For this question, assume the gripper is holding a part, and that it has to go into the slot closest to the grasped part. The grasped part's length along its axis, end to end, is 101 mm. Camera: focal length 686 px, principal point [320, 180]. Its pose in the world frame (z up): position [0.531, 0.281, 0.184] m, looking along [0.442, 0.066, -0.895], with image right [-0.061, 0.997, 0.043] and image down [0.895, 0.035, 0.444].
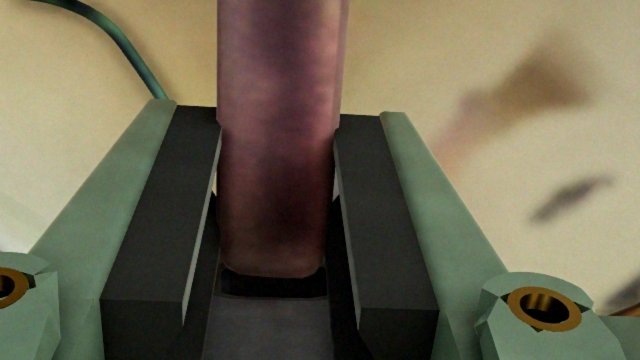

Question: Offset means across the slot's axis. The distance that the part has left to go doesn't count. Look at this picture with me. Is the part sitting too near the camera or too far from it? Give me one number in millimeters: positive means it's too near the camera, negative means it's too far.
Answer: -2.6 mm

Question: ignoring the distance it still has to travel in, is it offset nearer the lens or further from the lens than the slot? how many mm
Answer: further from the lens, 2.6 mm

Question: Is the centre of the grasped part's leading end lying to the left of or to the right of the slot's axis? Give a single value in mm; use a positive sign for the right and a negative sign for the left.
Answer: -0.3

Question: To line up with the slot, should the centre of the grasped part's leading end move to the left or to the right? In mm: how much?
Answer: right, 0.3 mm

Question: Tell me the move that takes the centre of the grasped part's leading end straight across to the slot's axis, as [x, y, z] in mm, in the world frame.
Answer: [0.0, 0.3, 2.6]

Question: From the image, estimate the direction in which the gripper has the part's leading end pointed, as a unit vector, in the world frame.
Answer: [1.00, 0.00, 0.00]

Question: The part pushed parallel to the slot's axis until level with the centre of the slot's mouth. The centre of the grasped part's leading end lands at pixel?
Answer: [275, 271]

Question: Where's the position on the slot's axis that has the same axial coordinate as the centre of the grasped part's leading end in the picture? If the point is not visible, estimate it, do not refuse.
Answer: [276, 278]

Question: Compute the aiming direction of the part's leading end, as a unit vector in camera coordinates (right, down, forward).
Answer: [-0.06, 0.90, 0.44]

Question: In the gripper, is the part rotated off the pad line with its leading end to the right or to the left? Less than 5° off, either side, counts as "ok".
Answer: ok

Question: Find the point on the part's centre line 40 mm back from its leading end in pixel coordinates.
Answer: [283, 36]

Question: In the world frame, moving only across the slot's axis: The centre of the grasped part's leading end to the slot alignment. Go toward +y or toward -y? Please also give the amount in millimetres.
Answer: +y, 0.3 mm

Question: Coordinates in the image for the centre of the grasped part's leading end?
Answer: [275, 270]

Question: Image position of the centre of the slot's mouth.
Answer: [276, 280]

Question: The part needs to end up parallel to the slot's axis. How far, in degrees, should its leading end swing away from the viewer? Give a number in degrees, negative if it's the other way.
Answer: 0

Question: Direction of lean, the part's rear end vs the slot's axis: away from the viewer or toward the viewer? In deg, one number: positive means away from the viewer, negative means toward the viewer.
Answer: 0
